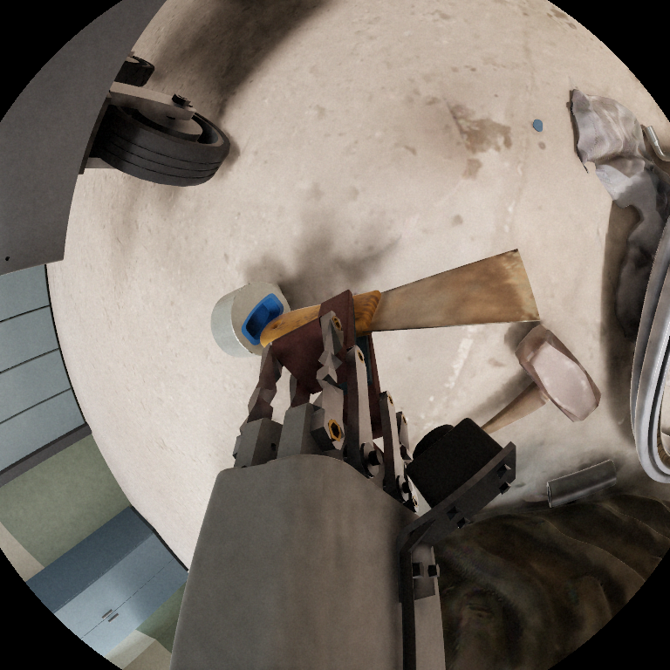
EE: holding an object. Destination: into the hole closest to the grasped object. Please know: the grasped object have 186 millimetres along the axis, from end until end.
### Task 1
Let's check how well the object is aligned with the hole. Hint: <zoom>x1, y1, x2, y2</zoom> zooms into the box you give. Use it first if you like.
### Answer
<zoom>180, 240, 380, 440</zoom>
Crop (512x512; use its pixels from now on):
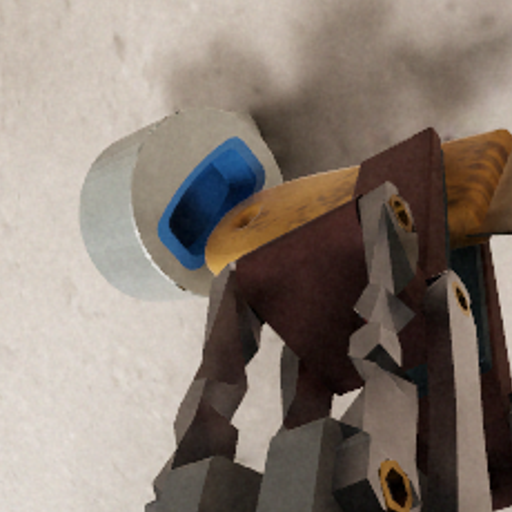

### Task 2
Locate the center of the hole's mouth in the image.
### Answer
[214, 200]

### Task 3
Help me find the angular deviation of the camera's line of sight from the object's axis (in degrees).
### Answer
39 degrees

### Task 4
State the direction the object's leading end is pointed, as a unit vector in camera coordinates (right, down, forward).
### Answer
[-0.78, 0.15, 0.61]

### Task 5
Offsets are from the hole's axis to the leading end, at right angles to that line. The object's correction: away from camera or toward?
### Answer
Away from the camera.

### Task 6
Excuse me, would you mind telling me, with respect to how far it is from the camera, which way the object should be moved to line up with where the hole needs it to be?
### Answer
Farther from the camera

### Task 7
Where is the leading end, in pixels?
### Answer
[229, 244]

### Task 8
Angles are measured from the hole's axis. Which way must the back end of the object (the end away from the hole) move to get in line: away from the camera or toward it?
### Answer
Toward it

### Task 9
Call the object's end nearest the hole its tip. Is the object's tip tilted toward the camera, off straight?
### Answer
Yes.
